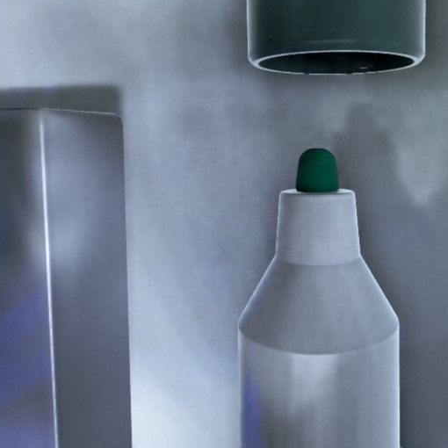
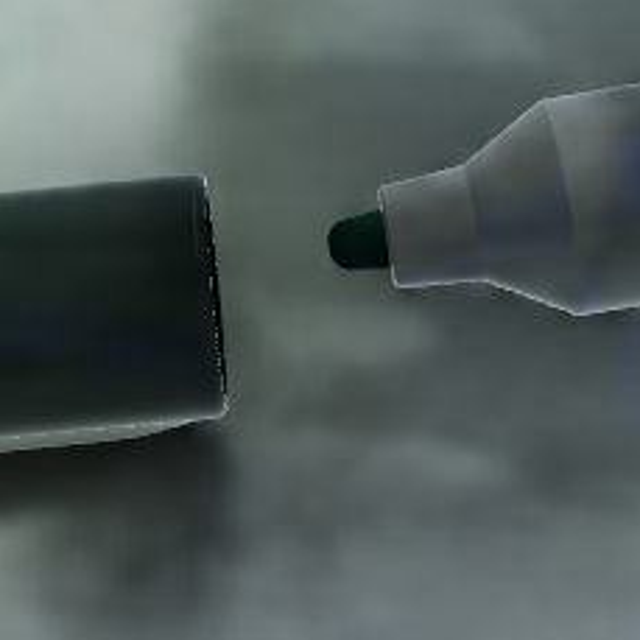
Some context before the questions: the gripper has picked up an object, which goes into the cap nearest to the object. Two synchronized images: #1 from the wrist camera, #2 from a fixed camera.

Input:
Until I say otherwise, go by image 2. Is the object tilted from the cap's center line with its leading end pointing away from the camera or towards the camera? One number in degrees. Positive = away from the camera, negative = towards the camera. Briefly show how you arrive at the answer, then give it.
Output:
Leading end at (328, 247)
20 mm back along its center line: (616, 198)
If it were straight, that would be at (618, 218)
The difference has a component of 0.8 px towards the camera
At about 1.97 px/mm, that's 0.8 / 1.97 = 0.4 mm
Its back end leans asin(0.4 / 20) = 1° that way, so its leading end points away from the camera
Answer: 1
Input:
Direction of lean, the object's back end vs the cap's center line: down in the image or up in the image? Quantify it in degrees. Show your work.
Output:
Leading end at (328, 247)
20 mm back along its center line: (616, 198)
If it were straight, that would be at (618, 218)
The difference has a component of 20.6 px up in the image
At about 14.62 px/mm, that's 20.6 / 14.62 = 1.4 mm
Its back end leans asin(1.4 / 20) = 4° that way, so its leading end points down in the image
Answer: 4° up
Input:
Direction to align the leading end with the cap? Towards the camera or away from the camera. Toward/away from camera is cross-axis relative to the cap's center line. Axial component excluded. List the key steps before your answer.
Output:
Image 2: leading end at (328, 247), cap at (215, 293)
Image 1: leading end at (316, 148), cap at (335, 64)
Let g be the gap along the axis, d the offset away from image 2's camera, and s the offset downward in image 2
s ≈ -2.4 mm
In image 2 it looks 8.0 mm out along the axis: 1.0 g + 0.03 d = 8.0
In image 1 it looks -1.8 mm across the axis (right is positive): 0.95 d - 0.3 s = -1.8
Solving: g = 8.1 mm, d = -2.7 mm
Answer: Away
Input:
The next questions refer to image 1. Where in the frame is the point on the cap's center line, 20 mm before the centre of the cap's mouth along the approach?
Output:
(336, 261)
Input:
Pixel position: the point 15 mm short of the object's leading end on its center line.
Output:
(318, 306)
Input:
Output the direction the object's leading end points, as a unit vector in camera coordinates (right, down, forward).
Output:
[-0.01, -1.00, -0.02]
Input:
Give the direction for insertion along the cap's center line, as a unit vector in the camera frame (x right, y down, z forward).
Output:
[-0.01, -1.00, -0.10]
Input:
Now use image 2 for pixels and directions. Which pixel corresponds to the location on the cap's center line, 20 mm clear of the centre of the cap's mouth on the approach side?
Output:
(501, 264)
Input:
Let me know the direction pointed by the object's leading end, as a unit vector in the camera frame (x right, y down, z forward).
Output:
[-0.99, 0.17, 0.01]
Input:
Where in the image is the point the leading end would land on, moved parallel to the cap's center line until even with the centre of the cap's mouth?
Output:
(211, 259)
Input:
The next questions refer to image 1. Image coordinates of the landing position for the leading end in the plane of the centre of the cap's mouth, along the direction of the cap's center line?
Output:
(316, 60)
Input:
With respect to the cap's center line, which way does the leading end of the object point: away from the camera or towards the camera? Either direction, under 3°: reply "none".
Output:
Away
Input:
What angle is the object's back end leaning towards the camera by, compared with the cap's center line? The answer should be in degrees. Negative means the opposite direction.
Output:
4
